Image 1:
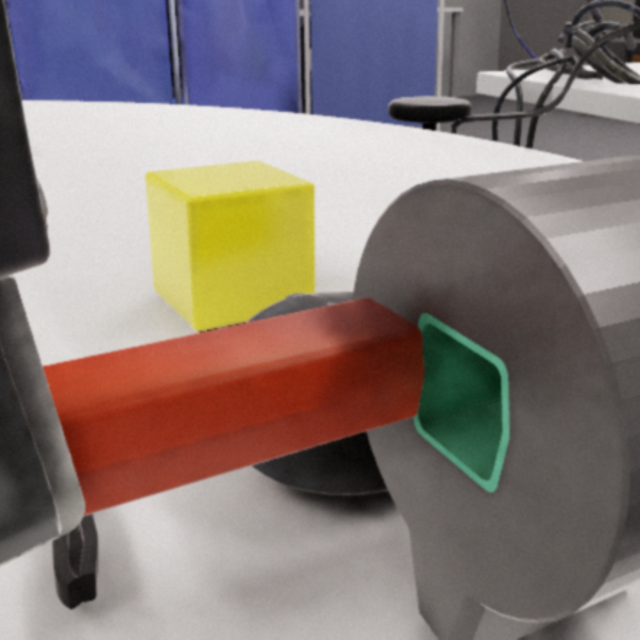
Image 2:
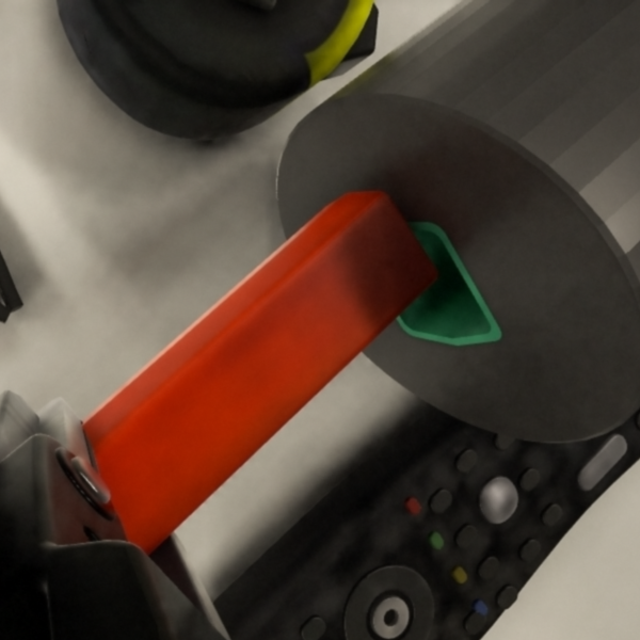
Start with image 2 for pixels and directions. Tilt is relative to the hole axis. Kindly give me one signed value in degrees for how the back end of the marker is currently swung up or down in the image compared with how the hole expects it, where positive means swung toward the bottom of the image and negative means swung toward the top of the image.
+3°
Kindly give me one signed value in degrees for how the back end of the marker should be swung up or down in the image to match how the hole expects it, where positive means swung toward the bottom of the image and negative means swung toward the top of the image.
-3°
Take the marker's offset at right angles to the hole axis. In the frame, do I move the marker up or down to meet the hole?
down
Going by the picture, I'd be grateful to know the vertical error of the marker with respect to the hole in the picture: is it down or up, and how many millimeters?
Up, 11 mm
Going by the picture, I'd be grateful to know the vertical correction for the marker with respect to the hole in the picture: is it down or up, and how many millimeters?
Down, 11 mm
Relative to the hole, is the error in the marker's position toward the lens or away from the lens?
Toward the lens
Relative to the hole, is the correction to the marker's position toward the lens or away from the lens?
Away from the lens
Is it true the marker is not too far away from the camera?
Yes
